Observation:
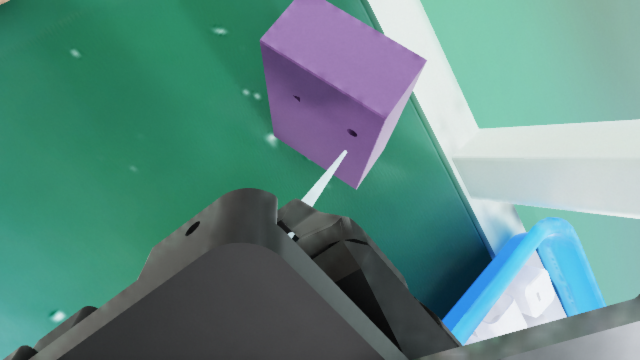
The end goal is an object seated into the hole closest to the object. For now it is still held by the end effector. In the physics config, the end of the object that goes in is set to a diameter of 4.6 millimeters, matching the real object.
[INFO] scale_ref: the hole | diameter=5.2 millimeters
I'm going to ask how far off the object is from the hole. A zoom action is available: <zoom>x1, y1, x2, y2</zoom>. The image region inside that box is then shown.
<zoom>290, 110, 390, 210</zoom>
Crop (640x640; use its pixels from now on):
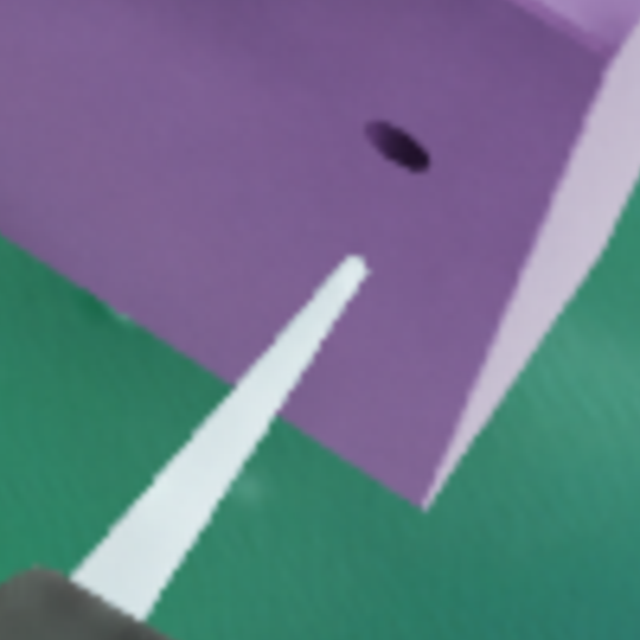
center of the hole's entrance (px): (396, 145)
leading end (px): (356, 264)
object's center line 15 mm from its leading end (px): (231, 432)
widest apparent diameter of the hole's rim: 78 px
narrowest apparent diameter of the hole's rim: 32 px
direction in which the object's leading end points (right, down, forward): [0.54, -0.72, 0.45]
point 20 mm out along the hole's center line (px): (229, 378)
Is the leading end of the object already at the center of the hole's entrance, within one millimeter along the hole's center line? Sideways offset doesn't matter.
no
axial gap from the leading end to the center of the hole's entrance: 10.3 mm
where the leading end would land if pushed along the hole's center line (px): (443, 143)
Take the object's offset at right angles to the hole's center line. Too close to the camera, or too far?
Too close.
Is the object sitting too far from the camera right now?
No
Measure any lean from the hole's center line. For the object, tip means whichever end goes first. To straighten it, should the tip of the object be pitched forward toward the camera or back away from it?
The tip should be pitched forward toward the camera.
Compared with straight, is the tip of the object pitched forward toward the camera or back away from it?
The tip is pitched back away from the camera.
